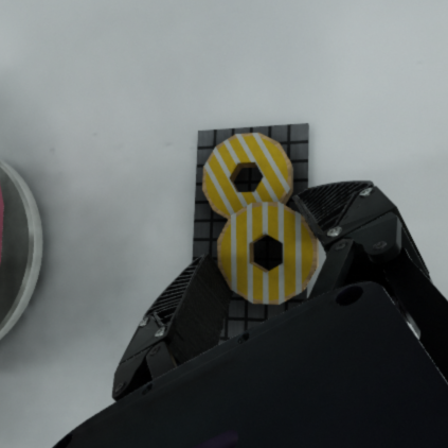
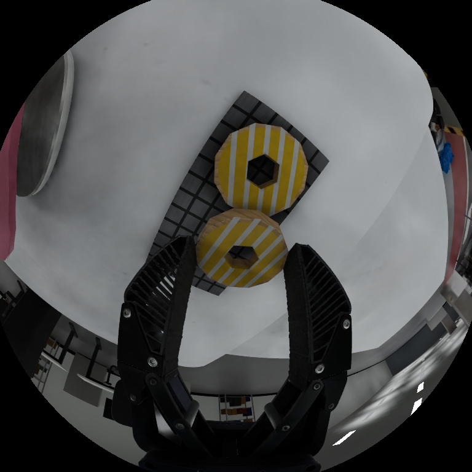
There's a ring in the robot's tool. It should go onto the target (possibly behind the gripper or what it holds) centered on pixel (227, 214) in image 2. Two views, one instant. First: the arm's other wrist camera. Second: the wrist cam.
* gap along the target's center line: 14.7 mm
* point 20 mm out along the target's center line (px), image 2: (228, 228)
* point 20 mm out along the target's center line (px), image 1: (240, 234)
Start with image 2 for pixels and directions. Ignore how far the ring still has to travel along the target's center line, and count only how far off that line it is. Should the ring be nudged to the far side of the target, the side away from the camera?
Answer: No
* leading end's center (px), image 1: (269, 252)
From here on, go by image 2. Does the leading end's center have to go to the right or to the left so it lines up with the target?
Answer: left
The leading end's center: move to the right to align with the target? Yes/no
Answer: no
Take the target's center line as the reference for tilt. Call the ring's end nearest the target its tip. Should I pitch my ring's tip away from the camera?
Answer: Yes.
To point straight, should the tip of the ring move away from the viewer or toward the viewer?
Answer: away
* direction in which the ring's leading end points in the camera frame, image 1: [0.24, -0.02, 0.97]
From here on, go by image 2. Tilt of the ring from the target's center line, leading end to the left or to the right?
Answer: right
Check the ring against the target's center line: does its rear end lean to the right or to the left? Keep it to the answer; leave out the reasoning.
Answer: left
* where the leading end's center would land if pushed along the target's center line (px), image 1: (273, 254)
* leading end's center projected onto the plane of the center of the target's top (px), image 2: (239, 236)
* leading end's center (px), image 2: (241, 247)
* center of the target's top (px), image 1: (248, 239)
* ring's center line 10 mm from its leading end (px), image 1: (265, 253)
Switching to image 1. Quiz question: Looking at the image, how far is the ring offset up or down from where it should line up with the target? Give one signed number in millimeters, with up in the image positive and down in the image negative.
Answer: -9.7 mm
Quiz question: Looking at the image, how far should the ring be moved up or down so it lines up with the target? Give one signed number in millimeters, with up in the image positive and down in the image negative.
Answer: +9.7 mm
